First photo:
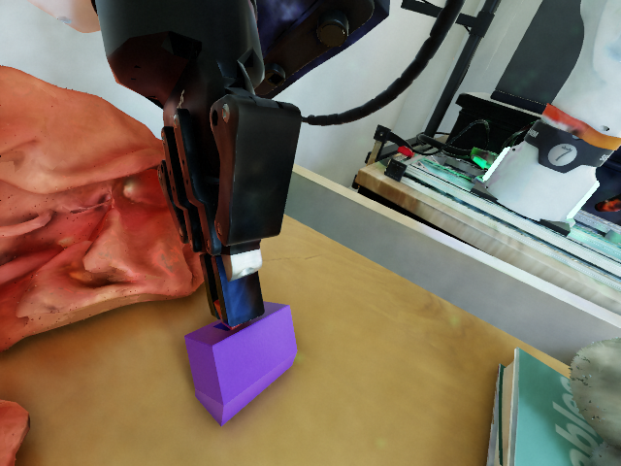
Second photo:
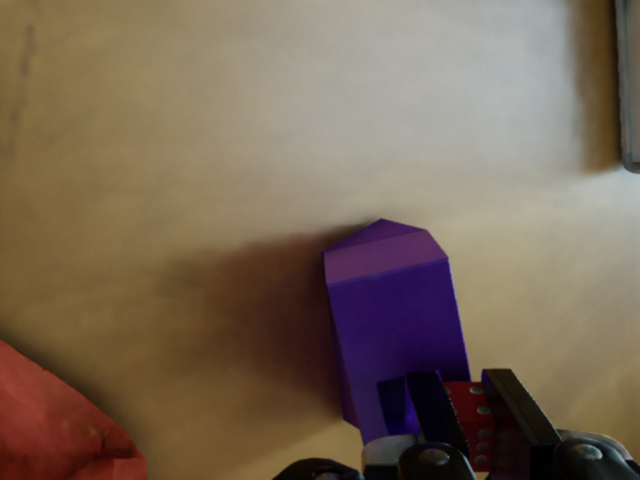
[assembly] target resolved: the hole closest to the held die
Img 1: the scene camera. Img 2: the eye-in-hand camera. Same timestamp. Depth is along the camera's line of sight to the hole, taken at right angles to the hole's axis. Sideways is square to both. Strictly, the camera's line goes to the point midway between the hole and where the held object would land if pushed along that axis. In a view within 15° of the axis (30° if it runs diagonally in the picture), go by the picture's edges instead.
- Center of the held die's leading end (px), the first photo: [238, 319]
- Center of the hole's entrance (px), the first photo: [231, 323]
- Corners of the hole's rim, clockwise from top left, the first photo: [212, 326], [234, 316], [250, 319], [227, 331]
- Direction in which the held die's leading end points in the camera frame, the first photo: [0.30, 0.93, 0.22]
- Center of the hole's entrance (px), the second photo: [413, 404]
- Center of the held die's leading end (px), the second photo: [453, 406]
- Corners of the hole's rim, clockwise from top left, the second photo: [375, 381], [439, 368], [450, 426], [388, 439]
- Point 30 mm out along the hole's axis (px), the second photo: [434, 470]
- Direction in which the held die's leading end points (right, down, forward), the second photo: [-0.02, -0.41, 0.91]
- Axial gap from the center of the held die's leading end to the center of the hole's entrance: 3.7 mm
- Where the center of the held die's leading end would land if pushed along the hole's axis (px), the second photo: [450, 399]
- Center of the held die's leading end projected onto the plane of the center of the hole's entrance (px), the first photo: [239, 326]
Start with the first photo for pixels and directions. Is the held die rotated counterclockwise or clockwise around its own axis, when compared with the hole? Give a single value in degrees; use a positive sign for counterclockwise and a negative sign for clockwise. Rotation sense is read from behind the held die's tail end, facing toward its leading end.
-13
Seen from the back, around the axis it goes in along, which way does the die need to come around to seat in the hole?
Counterclockwise
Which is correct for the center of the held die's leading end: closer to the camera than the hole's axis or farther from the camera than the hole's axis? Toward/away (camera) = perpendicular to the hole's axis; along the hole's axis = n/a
Closer
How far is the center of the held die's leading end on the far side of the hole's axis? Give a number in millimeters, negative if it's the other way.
-8.0
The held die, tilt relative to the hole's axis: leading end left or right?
Right
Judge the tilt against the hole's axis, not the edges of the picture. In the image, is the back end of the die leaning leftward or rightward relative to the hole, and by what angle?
Leftward, 11°
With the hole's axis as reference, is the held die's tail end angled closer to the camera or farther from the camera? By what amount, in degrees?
5° closer
